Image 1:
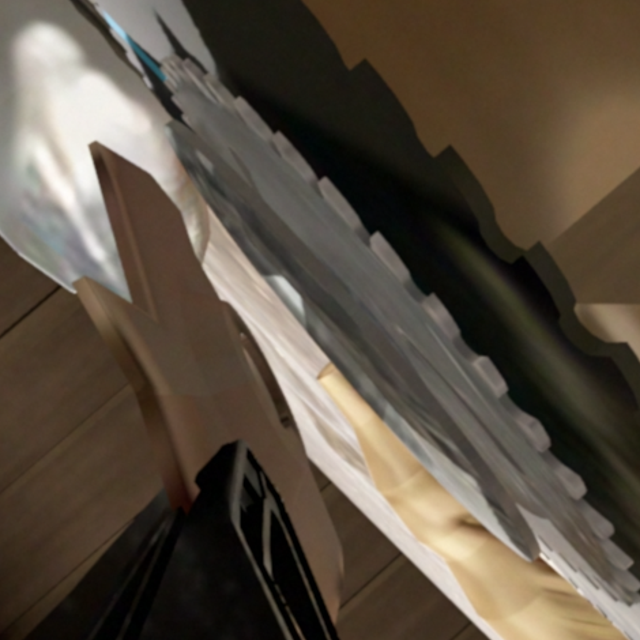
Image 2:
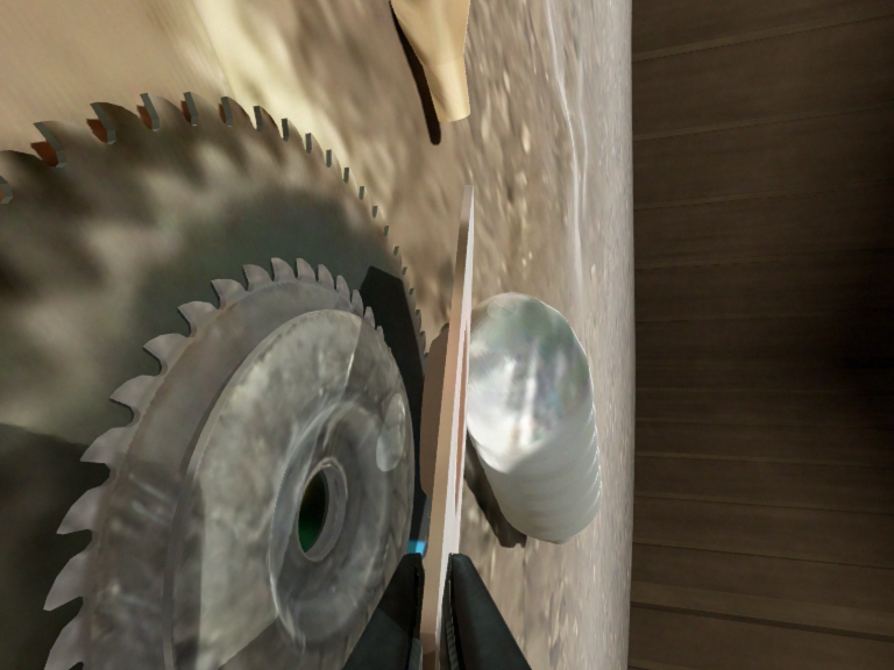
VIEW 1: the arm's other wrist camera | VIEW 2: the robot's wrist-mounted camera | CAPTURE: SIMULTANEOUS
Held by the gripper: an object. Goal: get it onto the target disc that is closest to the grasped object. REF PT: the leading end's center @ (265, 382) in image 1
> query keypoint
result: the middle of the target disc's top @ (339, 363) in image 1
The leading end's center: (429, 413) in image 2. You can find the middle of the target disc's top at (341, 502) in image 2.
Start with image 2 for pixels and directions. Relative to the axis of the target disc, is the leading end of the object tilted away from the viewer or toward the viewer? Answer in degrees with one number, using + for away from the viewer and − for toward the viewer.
-15.3
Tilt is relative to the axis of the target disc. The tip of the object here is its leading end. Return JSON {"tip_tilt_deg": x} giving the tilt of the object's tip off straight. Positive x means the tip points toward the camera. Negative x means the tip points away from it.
{"tip_tilt_deg": 15.3}
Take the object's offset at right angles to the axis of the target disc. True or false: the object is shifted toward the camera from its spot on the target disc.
False
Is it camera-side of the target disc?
No.
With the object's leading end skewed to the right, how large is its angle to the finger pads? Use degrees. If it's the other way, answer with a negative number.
-83.2
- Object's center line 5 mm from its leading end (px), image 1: (244, 392)
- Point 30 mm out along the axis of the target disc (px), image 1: (209, 476)
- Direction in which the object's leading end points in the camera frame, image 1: [0.88, -0.46, -0.09]
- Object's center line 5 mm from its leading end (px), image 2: (448, 415)
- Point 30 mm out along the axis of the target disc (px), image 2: (470, 513)
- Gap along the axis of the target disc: 12.9 mm
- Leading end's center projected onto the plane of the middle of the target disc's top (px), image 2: (383, 412)
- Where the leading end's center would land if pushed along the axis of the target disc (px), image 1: (312, 341)
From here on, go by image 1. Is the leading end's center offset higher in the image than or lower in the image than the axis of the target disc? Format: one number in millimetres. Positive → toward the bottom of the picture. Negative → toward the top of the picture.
-6.4
